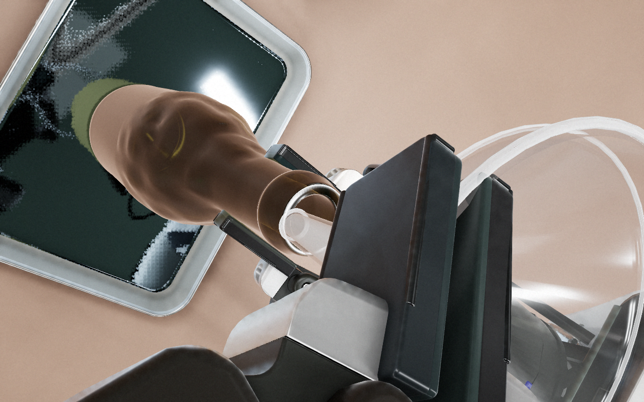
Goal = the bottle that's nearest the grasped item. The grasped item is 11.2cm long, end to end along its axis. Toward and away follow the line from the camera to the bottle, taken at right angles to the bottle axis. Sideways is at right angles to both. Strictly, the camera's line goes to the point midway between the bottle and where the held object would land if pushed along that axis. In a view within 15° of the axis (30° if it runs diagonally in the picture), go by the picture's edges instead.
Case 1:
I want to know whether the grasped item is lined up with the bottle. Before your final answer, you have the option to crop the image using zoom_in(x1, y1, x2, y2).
zoom_in(210, 110, 370, 270)
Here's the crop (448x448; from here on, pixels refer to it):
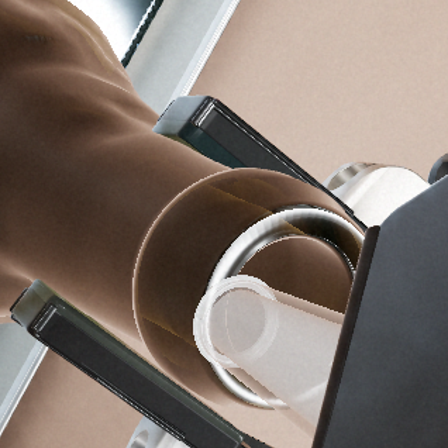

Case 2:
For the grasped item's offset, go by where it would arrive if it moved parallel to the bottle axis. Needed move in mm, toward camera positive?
-8.9 mm

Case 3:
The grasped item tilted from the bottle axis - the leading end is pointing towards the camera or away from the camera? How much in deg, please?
1.0° towards

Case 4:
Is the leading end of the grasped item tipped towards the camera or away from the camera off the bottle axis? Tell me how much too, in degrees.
1.0° towards
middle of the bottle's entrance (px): [295, 309]
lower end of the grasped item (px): [233, 320]
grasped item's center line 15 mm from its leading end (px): [291, 352]
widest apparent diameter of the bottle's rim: 151 px
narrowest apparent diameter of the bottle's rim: 126 px
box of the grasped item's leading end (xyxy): [190, 273, 275, 366]
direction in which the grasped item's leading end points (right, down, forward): [-0.50, -0.23, 0.83]
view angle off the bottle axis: 32.8°
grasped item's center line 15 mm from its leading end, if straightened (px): [289, 351]
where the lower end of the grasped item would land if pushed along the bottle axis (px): [226, 316]
